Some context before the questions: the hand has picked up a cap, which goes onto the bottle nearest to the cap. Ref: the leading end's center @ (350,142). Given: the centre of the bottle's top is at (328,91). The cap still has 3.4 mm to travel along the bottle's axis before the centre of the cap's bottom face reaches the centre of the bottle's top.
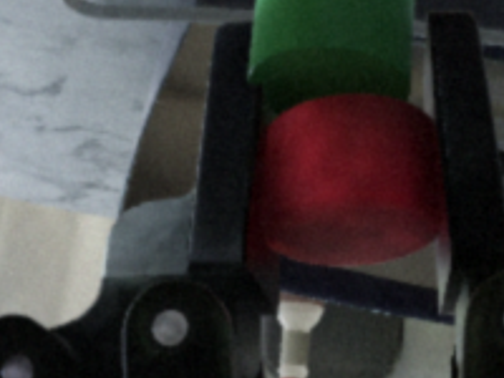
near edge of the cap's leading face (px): (354,92)
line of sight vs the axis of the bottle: 61 deg
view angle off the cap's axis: 60 deg
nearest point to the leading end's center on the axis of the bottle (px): (326,114)
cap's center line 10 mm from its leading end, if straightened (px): (346,211)
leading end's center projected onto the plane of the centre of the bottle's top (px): (352,119)
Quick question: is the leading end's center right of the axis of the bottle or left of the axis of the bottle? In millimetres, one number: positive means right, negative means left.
3
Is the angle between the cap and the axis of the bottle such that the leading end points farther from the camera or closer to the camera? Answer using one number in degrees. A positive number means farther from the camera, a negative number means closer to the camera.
6
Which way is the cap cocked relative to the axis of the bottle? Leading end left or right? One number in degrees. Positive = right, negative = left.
-5
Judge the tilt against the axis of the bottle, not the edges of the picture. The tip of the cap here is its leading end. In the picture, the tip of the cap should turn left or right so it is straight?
right
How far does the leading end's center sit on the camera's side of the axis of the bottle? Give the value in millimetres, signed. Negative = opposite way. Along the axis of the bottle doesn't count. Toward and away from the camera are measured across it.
-8
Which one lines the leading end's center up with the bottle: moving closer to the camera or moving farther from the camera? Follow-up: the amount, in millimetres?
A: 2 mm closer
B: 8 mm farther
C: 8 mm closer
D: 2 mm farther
C
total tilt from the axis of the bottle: 7 deg
